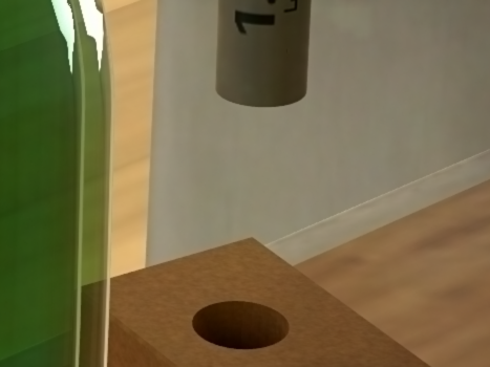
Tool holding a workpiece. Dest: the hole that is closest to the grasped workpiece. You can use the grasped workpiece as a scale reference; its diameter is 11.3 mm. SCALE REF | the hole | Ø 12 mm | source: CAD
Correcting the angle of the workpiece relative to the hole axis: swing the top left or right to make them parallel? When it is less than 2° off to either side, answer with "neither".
neither

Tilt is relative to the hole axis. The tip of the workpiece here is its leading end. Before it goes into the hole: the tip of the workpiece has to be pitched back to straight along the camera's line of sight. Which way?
Away from the lens

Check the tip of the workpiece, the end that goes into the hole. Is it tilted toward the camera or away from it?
Toward the camera

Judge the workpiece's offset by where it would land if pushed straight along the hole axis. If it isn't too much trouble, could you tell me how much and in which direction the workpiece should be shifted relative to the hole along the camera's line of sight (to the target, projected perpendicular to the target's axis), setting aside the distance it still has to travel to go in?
5.1 mm toward the camera

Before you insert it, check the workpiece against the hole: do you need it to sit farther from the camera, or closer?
Closer

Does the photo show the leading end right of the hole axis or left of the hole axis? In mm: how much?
0.4 mm right

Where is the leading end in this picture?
(260, 91)

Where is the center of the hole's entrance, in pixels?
(240, 324)

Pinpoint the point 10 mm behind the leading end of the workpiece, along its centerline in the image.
(264, 13)

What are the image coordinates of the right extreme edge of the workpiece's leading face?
(306, 93)

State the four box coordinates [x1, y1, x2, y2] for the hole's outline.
[192, 301, 289, 349]

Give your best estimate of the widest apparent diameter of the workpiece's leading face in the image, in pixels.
91

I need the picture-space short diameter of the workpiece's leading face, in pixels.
33

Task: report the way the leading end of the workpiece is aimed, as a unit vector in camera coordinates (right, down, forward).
[-0.01, 0.90, 0.43]

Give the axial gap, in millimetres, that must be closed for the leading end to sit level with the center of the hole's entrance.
29.8 mm

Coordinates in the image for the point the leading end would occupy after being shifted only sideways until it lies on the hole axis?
(255, 110)

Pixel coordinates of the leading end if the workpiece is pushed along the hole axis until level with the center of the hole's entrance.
(245, 305)

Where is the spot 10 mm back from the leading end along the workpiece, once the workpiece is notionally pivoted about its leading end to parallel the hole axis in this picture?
(266, 16)
